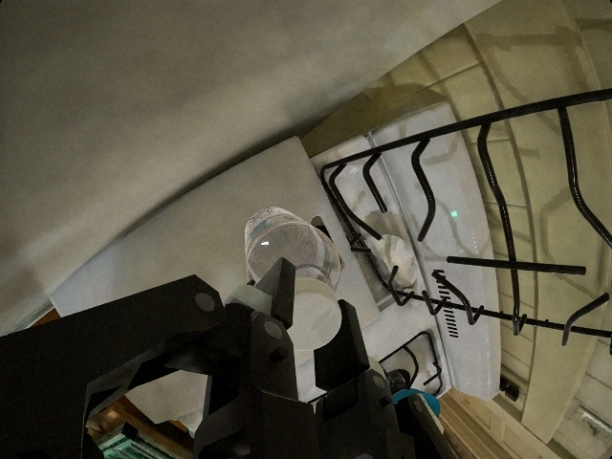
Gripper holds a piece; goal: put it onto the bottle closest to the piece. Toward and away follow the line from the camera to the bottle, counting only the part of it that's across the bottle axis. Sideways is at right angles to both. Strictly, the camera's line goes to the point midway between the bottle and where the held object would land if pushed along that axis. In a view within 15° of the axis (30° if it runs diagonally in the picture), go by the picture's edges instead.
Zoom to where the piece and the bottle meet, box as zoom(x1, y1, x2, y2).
zoom(200, 250, 340, 390)
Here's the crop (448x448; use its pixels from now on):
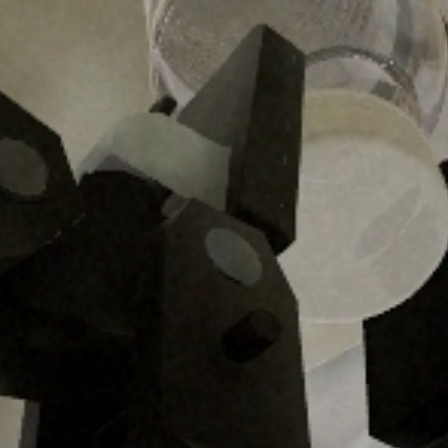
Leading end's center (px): (328, 187)
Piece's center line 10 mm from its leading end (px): (337, 226)
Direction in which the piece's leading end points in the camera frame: [-0.12, -0.19, 0.97]
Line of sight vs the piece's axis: 29°
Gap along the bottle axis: 31 mm
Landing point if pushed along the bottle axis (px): (287, 107)
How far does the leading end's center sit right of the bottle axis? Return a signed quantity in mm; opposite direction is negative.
-6
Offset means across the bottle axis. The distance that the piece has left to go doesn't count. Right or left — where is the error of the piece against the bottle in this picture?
Left
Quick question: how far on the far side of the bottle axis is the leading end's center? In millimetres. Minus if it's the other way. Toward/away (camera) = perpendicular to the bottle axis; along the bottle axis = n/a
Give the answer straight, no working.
-8
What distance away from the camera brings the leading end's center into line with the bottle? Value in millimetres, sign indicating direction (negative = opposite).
+8
